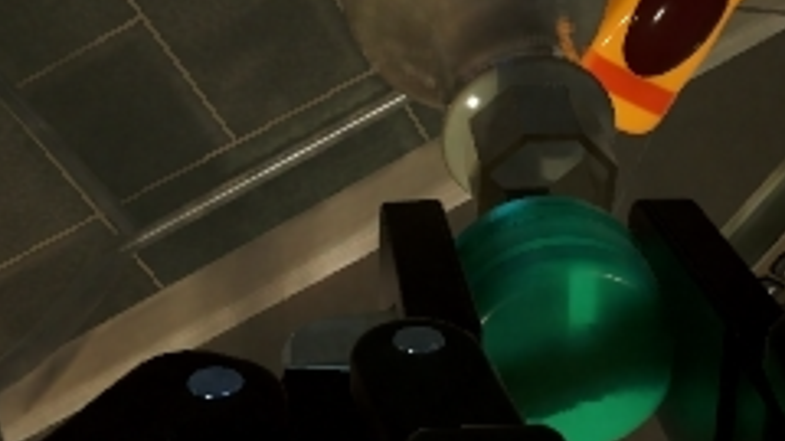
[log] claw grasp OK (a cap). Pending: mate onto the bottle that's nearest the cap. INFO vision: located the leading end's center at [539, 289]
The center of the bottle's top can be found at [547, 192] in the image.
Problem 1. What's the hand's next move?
Tilt the cap's back end 8° farther from the camera, pivoting on its leading end. Shift the cap 4.7 mm right and 8.1 mm farther from the camera. Then slide it straight on.
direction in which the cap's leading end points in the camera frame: [-0.05, -0.44, 0.90]
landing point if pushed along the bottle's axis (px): [500, 156]
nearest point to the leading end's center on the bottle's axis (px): [592, 326]
